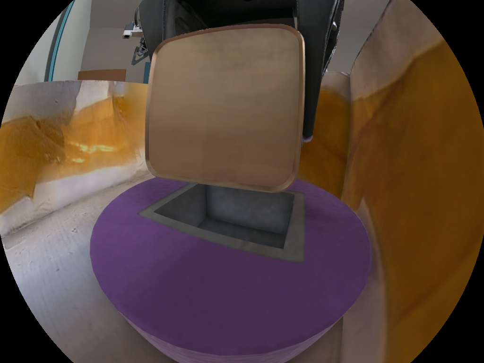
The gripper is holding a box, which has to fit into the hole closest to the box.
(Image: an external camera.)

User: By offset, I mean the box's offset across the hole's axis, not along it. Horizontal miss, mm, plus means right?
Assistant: -2 mm

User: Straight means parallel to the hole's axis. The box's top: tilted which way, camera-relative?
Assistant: Away from the camera.

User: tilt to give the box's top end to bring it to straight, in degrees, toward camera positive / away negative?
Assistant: +4.0°

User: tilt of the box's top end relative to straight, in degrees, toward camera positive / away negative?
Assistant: -4.0°
